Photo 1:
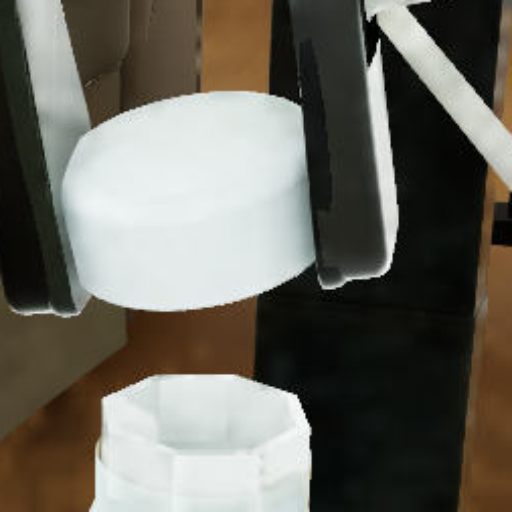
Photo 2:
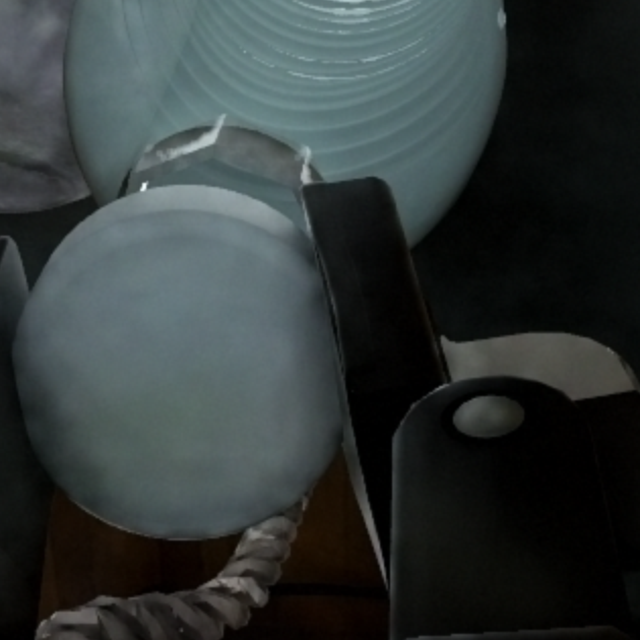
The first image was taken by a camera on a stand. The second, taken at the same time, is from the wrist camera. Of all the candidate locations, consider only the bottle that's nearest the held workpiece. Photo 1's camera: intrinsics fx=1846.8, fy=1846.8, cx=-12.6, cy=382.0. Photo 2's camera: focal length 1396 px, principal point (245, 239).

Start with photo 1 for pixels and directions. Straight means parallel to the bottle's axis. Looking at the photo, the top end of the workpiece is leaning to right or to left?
left
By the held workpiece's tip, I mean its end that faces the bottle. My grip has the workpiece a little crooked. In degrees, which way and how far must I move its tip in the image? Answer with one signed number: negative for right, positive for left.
11°
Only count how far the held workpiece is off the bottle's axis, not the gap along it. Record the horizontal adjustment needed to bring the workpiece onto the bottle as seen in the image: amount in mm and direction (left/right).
0.7 mm right
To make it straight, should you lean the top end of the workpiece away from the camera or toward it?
away
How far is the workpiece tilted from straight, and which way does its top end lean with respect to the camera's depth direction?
10 degrees, top end toward the camera
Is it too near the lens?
Yes
